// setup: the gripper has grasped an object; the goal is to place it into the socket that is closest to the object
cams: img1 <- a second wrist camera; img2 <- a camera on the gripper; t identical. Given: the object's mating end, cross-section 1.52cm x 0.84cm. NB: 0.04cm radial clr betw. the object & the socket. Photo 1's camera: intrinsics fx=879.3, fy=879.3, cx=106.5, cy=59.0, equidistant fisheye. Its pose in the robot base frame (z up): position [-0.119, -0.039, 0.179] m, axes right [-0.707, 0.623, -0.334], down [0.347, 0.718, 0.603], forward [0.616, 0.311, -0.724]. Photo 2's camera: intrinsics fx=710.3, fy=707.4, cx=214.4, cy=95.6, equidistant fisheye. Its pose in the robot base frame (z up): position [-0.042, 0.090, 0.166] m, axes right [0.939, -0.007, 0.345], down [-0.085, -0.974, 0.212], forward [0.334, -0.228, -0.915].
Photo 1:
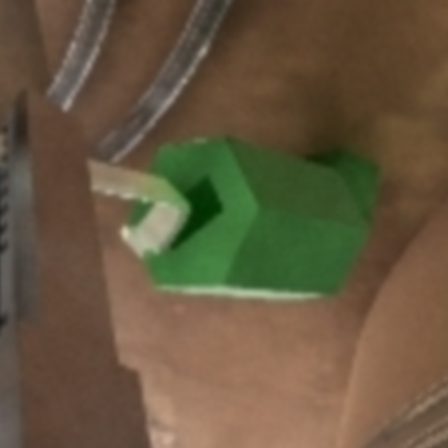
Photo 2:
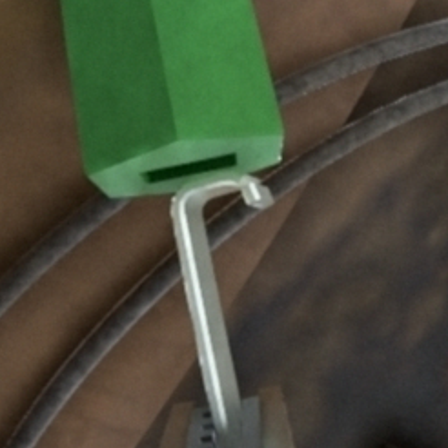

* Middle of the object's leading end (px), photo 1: [168, 220]
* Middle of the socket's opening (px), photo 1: [189, 213]
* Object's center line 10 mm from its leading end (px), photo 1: [136, 214]
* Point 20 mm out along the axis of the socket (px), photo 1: [123, 200]
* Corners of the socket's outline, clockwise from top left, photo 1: [156, 216], [207, 173], [224, 210], [171, 252]
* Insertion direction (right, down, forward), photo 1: [0.70, 0.25, 0.67]
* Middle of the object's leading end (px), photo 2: [216, 178]
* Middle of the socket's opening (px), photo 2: [189, 169]
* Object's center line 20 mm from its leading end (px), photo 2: [241, 296]
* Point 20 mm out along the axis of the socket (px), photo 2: [213, 287]
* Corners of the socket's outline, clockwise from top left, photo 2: [138, 172], [236, 152], [237, 165], [146, 184]
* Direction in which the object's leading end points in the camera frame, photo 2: [-0.19, -0.93, 0.32]
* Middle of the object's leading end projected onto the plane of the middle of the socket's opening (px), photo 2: [213, 164]
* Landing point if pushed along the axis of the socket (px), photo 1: [175, 222]
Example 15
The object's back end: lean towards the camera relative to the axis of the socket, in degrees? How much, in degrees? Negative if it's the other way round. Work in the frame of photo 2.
-1
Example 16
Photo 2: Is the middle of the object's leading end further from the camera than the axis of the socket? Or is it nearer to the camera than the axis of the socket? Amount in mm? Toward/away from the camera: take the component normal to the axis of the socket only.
0 mm
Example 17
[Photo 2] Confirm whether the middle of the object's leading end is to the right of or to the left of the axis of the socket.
Right
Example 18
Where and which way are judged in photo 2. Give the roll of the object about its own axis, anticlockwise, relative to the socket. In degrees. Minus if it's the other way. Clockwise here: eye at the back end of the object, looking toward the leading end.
20
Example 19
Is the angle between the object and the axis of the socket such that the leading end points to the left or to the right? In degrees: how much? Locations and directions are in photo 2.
0°
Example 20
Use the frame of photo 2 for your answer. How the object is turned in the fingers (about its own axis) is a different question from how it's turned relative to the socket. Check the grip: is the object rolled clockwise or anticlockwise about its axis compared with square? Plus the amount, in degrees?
Anticlockwise, 16°
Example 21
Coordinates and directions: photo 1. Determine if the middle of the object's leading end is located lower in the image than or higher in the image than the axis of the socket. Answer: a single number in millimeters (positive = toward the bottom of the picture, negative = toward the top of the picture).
2
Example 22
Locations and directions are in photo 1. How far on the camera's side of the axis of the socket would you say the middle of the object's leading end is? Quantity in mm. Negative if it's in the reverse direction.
-3
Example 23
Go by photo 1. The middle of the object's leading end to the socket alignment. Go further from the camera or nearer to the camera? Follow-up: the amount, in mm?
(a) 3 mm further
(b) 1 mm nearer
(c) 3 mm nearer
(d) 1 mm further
c
